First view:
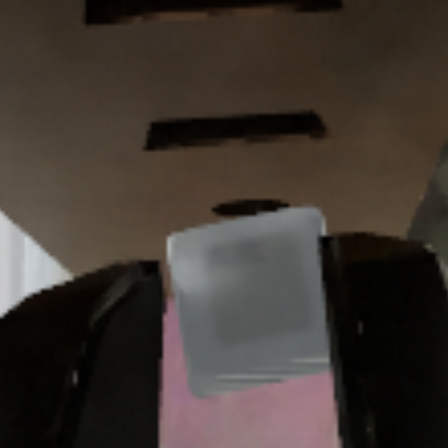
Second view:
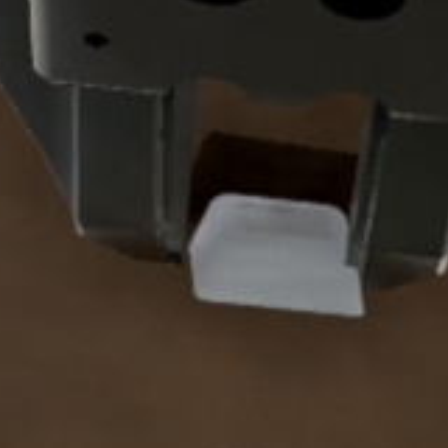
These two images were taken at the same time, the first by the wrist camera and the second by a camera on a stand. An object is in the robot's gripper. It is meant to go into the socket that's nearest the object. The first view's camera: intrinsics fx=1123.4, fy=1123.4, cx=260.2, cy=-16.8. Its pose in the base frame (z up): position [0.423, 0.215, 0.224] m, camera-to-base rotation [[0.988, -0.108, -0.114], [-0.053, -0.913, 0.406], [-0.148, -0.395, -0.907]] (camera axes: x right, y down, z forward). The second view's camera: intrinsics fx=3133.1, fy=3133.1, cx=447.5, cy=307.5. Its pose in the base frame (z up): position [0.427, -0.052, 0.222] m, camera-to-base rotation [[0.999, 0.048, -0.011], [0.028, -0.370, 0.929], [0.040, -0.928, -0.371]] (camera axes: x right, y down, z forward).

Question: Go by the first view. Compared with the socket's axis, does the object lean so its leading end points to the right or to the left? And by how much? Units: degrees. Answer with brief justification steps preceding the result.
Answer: Leading end at (241, 212)
10 mm back along its center line: (260, 312)
If it were straight, that would be at (245, 315)
The difference has a component of 14.5 px to the right
At about 10.37 px/mm, that's 14.5 / 10.37 = 1.4 mm
Its rear end leans asin(1.4 / 10) = 8° that way, so its leading end points to the left
So: 8° left

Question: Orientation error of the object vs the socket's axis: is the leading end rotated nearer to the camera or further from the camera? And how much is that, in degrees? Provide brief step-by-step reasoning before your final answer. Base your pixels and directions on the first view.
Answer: If it were straight, the object would be seen about 78° from end-on
It's seen about 74° from end-on
Its rear end leans 78 - 74 = 4° nearer to the camera, so its leading end points further from the camera
So: 4° further

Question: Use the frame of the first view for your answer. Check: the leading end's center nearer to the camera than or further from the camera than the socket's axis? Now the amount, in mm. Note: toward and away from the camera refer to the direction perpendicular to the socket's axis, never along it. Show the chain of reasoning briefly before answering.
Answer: The first view: leading end at (241, 212), socket at (236, 131)
The second view: leading end at (273, 224), socket at (279, 190)
Let g be the gap along the axis, d the offset away from the first view's camera, and s the offset to the right in the first view
s ≈ 0.1 mm
In the first view it looks 8.1 mm out along the axis: 0.96 g + 0.28 d = 8.1
In the second view it looks 3.4 mm out along the axis: 0.34 g + 0.94 d - 0.04 s = 3.4
Solving: g = 8.3 mm, d = 0.6 mm
So: 0.6 mm further
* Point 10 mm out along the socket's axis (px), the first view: (240, 228)
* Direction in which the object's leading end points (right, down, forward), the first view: [-0.19, -0.87, 0.45]
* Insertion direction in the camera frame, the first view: [-0.05, -0.91, 0.41]
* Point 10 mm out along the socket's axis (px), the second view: (271, 224)
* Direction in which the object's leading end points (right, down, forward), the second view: [-0.12, -0.34, 0.93]
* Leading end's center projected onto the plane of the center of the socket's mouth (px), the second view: (279, 196)
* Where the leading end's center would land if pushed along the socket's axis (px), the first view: (237, 132)
